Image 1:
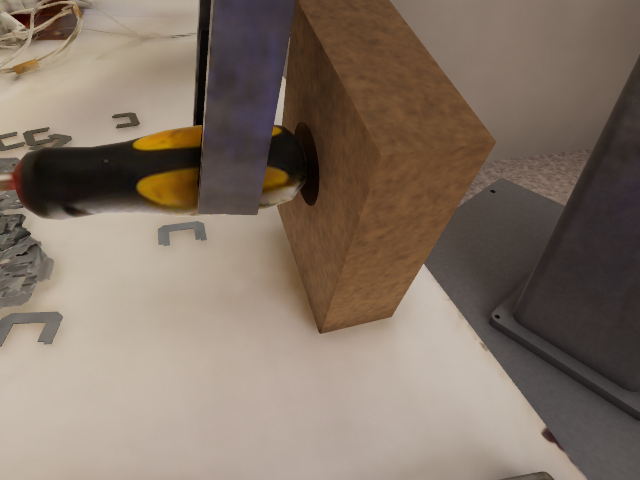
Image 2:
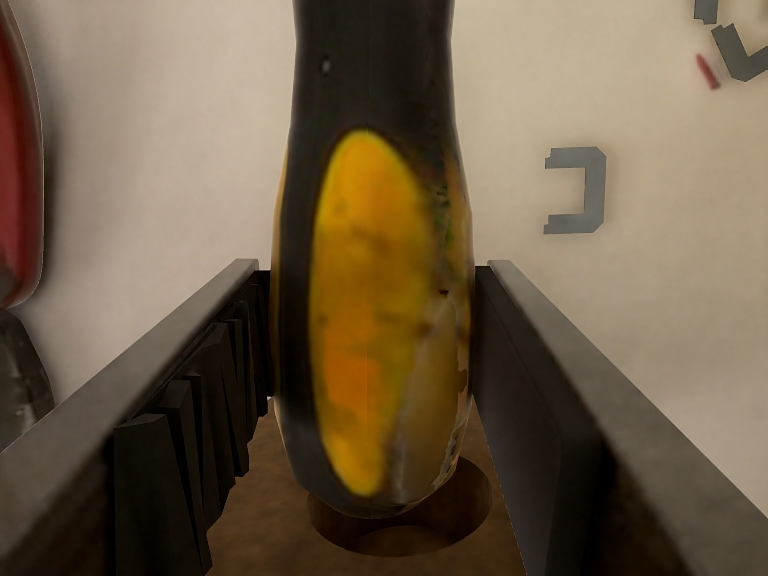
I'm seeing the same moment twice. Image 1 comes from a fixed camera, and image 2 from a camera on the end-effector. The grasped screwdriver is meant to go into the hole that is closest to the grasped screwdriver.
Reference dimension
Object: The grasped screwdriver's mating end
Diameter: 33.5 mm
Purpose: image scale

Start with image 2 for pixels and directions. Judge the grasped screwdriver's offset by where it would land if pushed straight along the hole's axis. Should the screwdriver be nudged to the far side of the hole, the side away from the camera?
Yes

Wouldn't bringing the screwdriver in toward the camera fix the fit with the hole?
No

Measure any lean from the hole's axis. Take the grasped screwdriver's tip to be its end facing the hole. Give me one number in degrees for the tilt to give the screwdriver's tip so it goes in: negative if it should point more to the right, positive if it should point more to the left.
-4.9°

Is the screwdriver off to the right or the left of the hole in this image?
The left

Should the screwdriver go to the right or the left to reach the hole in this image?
The right
